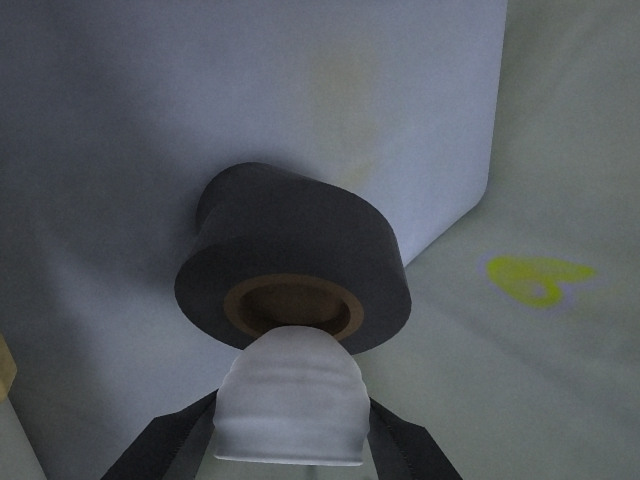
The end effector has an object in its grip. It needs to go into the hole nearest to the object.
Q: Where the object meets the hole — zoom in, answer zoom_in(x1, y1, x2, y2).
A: zoom_in(170, 200, 450, 480)
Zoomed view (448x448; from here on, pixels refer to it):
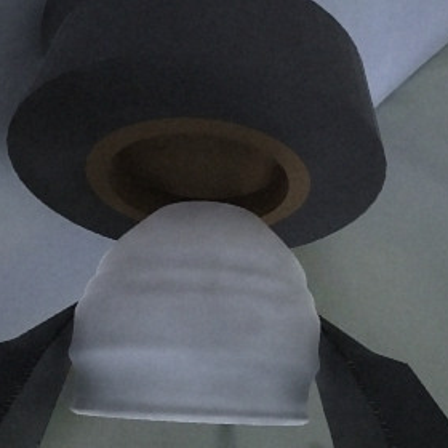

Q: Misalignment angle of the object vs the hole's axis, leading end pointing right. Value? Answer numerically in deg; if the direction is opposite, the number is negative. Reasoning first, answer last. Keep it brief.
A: Leading end at (207, 219)
30 mm back along its center line: (197, 340)
If it were straight, that would be at (197, 337)
The difference has a component of 0.9 px right
At about 4.05 px/mm, that's 0.9 / 4.05 = 0.2 mm
Its rear end leans asin(0.2 / 30) = 0° that way
Final answer: 0

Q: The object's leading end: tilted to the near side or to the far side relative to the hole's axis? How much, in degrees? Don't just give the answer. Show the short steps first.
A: Leading end at (207, 219)
30 mm back along its center line: (197, 340)
If it were straight, that would be at (197, 337)
The difference has a component of 3.4 px to the far side
At about 1.02 px/mm, that's 3.4 / 1.02 = 3.3 mm
Its rear end leans asin(3.3 / 30) = 6° that way, so its leading end points to the near side
Final answer: near side, 6°

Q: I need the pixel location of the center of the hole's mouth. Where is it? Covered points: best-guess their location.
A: (198, 186)

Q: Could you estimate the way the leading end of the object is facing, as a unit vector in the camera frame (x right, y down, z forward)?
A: [0.04, -0.78, 0.63]

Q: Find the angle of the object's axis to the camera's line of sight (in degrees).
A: 71°

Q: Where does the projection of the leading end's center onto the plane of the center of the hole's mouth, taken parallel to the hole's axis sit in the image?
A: (210, 188)

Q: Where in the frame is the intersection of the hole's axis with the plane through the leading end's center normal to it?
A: (195, 217)
